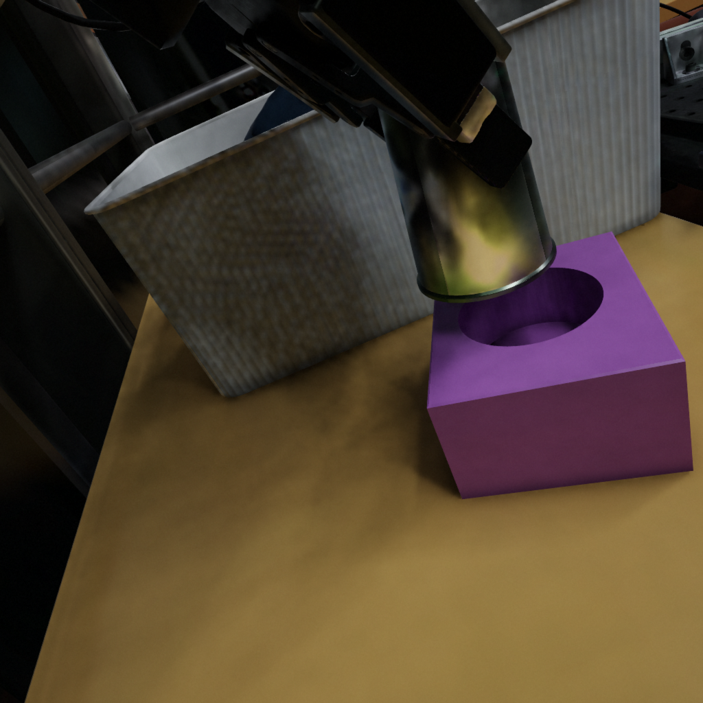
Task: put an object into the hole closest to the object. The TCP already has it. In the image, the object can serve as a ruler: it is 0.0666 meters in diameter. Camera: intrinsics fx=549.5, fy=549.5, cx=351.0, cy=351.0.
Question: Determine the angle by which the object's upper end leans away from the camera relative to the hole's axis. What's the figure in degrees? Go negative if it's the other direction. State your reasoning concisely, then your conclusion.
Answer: If it were straight, the object would be seen about 64° from end-on
It's seen about 63° from end-on
Its upper end leans 64 - 63 = 1° towards the camera, so its bottom points away from the camera
Answer: -1

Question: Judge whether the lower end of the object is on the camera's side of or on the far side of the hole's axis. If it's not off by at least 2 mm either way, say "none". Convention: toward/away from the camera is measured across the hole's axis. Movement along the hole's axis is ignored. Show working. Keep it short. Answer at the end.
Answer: Bottom at [484, 264], hole at [527, 304]
Gap along the axis ≈ 21.5 mm
Pushed straight in, it lands at [494, 301]
Its miss has a component of 10.5 px away from the camera
Scale that way ≈ 1.03 px/mm
Offset = 10.5 / 1.03 = 10.2 mm
Answer: Far side

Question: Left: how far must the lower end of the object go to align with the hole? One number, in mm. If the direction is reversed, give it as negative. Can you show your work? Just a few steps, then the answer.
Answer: Bottom at [484, 264], hole at [527, 304]
Gap along the axis ≈ 21.5 mm
Pushed straight in, it lands at [494, 301]
Its miss has a component of 31.1 px left
Scale that way ≈ 2.12 px/mm
Offset = 31.1 / 2.12 = 14.7 mm
Answer: -14.7

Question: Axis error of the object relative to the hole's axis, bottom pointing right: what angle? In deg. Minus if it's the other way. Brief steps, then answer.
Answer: Bottom at [484, 264]
30 mm back along its center line: [469, 207]
If it were straight, that would be at [468, 207]
The difference has a component of 1.2 px right
At about 2.27 px/mm, that's 1.2 / 2.27 = 0.5 mm
Its upper end leans asin(0.5 / 30) = 1° that way, so its bottom points left
Answer: -1
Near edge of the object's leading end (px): [491, 298]
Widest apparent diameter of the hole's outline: 148 px
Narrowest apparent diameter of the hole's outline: 73 px
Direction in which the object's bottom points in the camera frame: [0.34, 0.79, 0.51]
